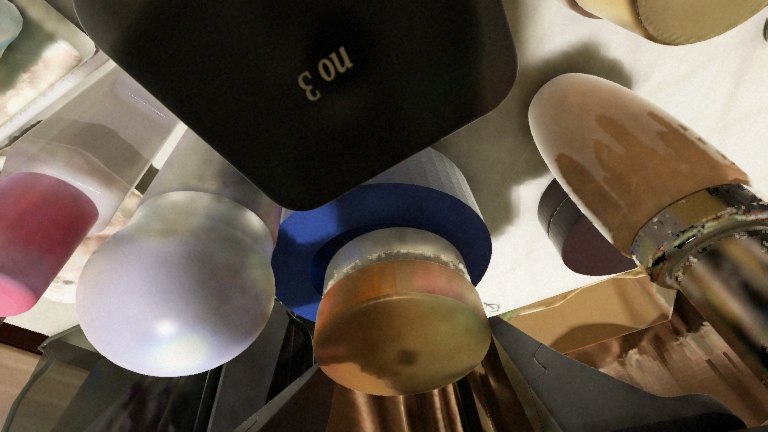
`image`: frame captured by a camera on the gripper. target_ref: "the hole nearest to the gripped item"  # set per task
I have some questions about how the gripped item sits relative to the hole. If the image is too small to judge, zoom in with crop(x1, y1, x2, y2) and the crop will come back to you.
crop(210, 110, 530, 430)
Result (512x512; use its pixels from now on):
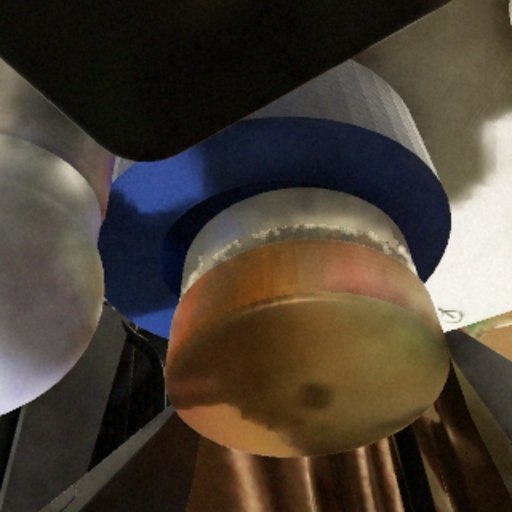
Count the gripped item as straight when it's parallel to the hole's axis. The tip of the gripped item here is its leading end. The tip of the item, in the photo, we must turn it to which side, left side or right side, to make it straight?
left
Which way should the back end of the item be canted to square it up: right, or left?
It should be canted right.
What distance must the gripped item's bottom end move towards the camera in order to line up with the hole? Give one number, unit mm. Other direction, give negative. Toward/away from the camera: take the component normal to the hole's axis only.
-4
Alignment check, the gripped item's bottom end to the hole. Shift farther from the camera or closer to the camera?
farther
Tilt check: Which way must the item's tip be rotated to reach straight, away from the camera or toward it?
The tip must be rotated 7° toward the camera.
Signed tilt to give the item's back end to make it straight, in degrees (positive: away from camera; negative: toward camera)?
+7°
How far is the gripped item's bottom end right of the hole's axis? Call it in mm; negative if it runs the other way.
7
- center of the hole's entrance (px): (272, 261)
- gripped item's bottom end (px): (297, 273)
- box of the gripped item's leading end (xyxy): [184, 185, 408, 342]
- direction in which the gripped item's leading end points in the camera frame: [-0.05, -0.59, 0.81]
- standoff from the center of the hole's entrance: 9 mm
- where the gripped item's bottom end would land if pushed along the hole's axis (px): (293, 250)
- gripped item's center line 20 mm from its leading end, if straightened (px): (305, 332)
